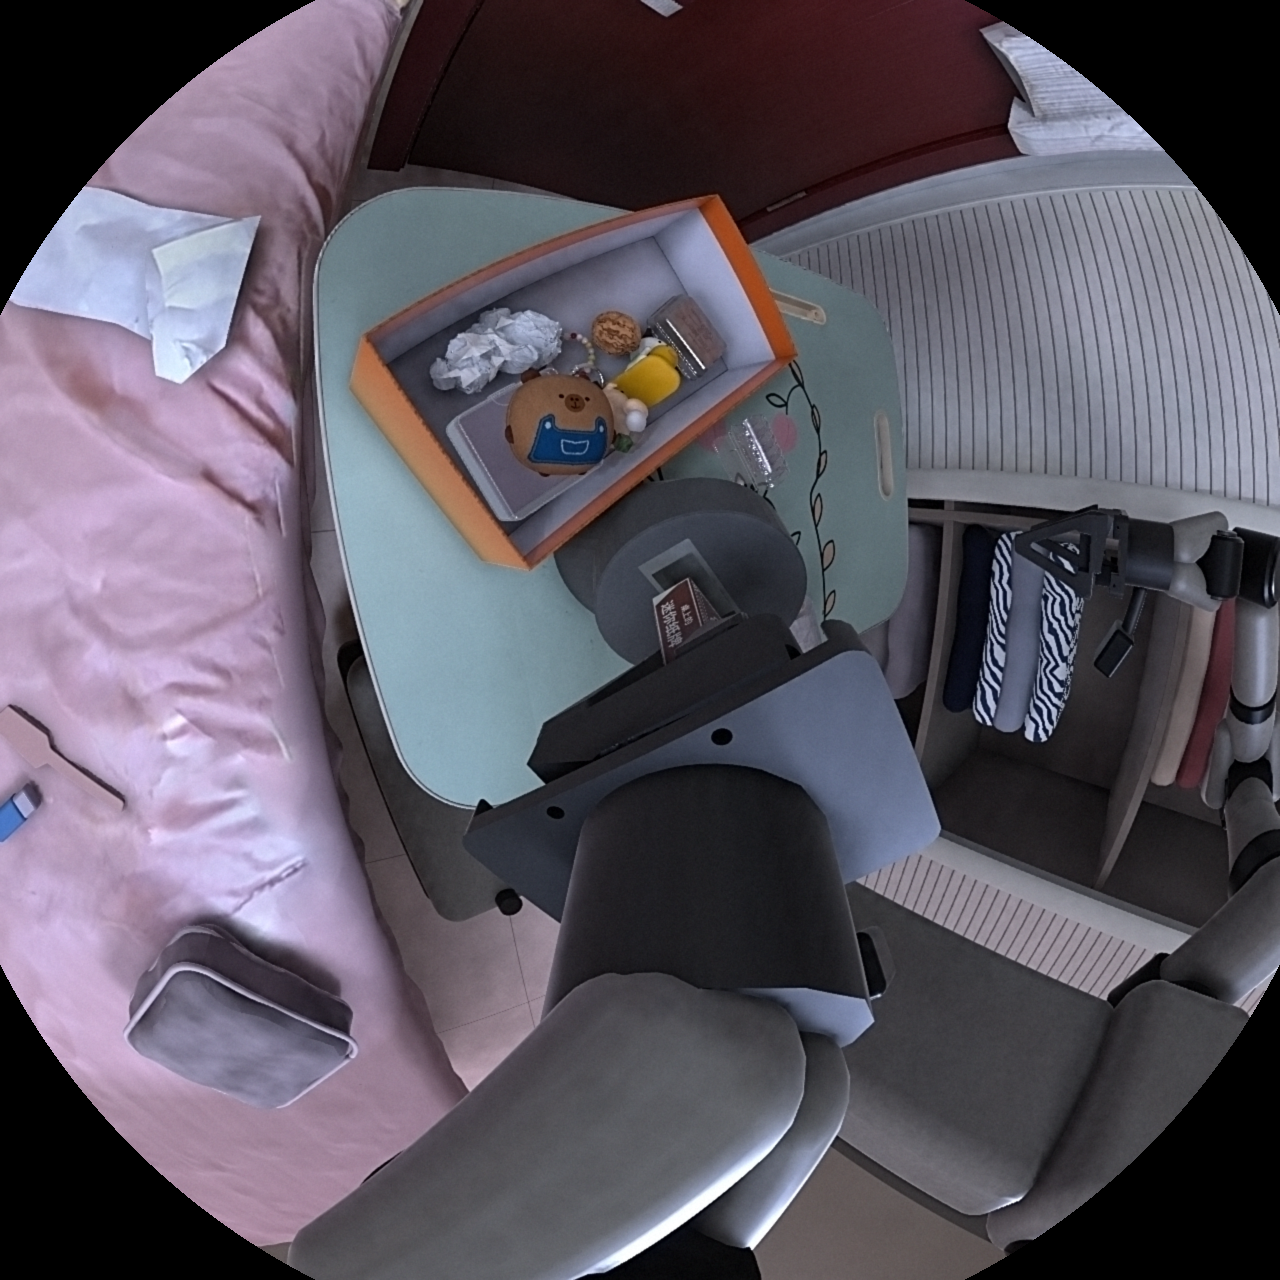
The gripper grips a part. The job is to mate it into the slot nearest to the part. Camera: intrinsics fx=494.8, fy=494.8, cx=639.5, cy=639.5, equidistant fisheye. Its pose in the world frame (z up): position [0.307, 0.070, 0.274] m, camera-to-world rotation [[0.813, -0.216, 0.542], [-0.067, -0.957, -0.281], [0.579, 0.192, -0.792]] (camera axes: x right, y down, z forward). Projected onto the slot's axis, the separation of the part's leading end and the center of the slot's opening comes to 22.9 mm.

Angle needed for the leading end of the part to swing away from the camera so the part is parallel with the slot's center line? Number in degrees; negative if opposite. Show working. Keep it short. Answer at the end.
Leading end at (705, 629)
10 mm back along its center line: (709, 645)
If it were straight, that would be at (709, 645)
The difference has a component of 0.5 px toward the camera
At about 1.52 px/mm, that's 0.5 / 1.52 = 0.3 mm
Its rear end leans asin(0.3 / 10) = 2° that way, so its leading end points away from the camera
Answer: -2
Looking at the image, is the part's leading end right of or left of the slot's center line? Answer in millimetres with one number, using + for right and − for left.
-2.6
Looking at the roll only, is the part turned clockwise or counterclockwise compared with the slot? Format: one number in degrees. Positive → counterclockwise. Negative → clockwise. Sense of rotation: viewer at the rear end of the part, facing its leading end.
1
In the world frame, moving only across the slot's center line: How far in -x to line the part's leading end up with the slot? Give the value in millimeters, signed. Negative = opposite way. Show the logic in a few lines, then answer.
Move right ≈ 2.6 mm, along [0.76, 0.23, 0.61]
Move away from the camera ≈ 6.5 mm, along [0.47, -0.84, -0.27]
x: 2.6 × 0.76 + 6.5 × 0.47 = 5.0 mm
Answer: -5.0
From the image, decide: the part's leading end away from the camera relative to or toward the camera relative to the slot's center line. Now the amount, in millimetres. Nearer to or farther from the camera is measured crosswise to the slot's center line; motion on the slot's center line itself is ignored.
Toward, 6.5 mm
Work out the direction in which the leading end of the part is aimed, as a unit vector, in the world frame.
[0.46, 0.46, -0.76]
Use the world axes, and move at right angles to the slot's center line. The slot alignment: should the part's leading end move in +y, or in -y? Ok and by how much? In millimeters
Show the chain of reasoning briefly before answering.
Move right ≈ 2.6 mm, along [0.76, 0.23, 0.61]
Move away from the camera ≈ 6.5 mm, along [0.47, -0.84, -0.27]
y: 2.6 × 0.23 + 6.5 × -0.84 = -4.9 mm
Answer: -y, 4.9 mm
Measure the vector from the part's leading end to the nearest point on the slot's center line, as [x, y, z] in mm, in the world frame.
[5.0, -4.9, -0.1]
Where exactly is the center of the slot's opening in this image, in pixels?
(704, 605)
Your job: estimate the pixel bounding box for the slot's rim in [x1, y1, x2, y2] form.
[651, 551, 749, 649]
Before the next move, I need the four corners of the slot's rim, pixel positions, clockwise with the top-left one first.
(651, 574), (691, 551), (749, 631), (713, 649)
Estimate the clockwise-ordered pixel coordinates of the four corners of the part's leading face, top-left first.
(651, 598), (689, 576), (751, 657), (717, 674)
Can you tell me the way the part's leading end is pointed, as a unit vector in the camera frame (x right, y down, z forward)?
[-0.10, -0.68, 0.72]
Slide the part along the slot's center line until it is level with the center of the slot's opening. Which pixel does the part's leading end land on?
(696, 597)
